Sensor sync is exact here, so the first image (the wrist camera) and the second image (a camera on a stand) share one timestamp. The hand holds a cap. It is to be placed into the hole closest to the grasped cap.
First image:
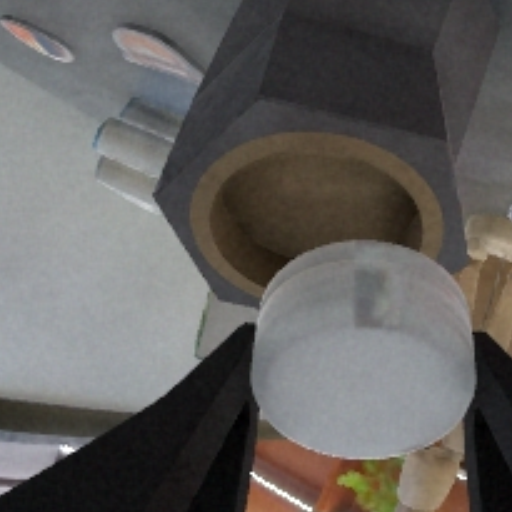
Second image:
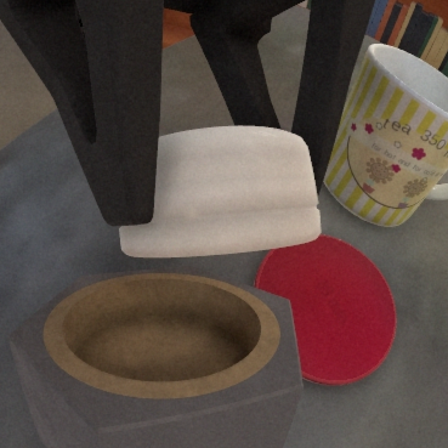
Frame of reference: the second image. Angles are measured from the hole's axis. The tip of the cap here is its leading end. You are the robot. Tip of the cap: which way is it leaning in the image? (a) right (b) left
a
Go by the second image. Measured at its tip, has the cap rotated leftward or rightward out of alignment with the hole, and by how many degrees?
Rightward, 8°
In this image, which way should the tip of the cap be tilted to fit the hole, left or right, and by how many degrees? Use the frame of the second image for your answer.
Left, 8 degrees
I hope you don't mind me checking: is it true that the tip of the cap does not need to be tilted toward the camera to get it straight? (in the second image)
Yes
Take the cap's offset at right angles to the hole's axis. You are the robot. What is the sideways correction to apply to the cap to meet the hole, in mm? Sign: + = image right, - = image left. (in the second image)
-12.6 mm
